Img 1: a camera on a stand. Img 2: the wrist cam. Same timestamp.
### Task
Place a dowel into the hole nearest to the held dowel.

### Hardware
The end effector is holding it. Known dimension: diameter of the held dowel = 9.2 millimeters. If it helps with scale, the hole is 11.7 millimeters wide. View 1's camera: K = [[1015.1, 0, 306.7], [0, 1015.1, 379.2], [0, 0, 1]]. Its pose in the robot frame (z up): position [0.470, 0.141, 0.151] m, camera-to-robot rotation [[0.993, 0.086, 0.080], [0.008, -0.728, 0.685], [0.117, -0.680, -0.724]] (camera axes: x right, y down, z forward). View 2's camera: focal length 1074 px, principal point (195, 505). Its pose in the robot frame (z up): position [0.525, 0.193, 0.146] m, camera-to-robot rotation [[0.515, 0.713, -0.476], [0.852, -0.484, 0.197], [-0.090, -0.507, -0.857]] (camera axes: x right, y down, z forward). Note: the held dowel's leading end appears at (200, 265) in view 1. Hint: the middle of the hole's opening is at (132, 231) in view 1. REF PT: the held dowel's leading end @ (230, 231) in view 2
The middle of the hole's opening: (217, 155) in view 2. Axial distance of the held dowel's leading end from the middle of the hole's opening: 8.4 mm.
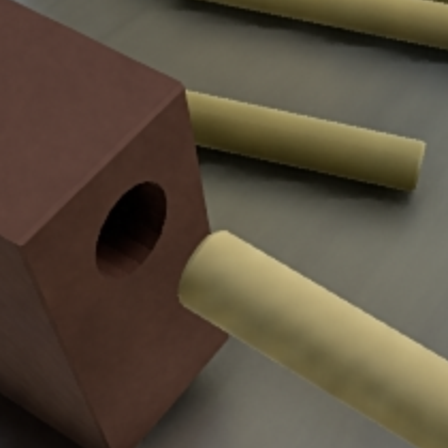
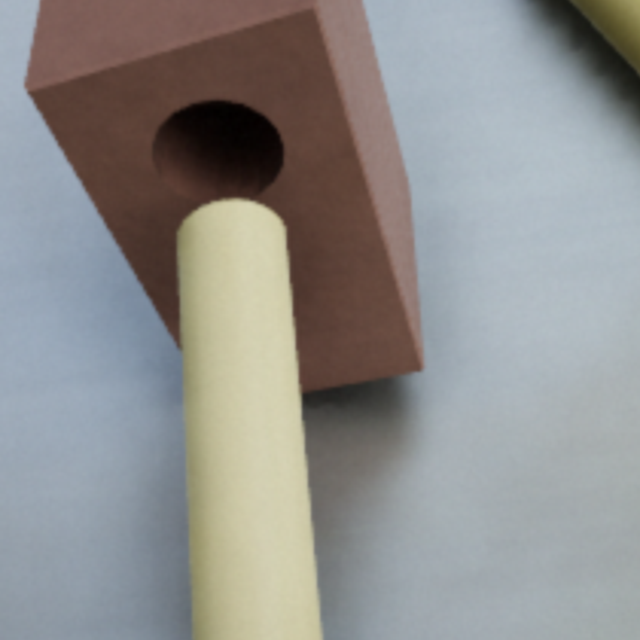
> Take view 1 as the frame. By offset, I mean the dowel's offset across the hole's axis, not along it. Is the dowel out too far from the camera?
Yes

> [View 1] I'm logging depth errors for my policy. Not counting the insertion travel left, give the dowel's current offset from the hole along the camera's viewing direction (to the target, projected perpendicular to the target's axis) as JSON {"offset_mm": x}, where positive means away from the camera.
{"offset_mm": 1.5}

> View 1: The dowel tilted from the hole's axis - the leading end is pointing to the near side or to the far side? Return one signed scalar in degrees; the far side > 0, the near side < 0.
-8

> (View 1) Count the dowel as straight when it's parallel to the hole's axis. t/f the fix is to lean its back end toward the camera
true

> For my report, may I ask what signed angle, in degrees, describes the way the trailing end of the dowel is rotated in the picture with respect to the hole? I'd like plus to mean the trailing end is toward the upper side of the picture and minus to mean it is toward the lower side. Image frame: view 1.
-2°

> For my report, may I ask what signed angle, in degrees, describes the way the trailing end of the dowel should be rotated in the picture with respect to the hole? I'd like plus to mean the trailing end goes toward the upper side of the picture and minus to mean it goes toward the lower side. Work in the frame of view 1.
+2°
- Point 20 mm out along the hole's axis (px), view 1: (283, 315)
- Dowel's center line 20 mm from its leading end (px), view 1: (359, 361)
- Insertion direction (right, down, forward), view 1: [-0.82, -0.47, 0.31]
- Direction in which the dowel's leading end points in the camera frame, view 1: [-0.84, -0.51, 0.18]
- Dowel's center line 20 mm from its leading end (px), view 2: (244, 440)
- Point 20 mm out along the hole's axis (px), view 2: (209, 332)
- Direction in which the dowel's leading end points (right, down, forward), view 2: [-0.04, -0.91, 0.41]
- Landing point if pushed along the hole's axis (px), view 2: (232, 162)
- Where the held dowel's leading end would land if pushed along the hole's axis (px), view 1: (140, 232)
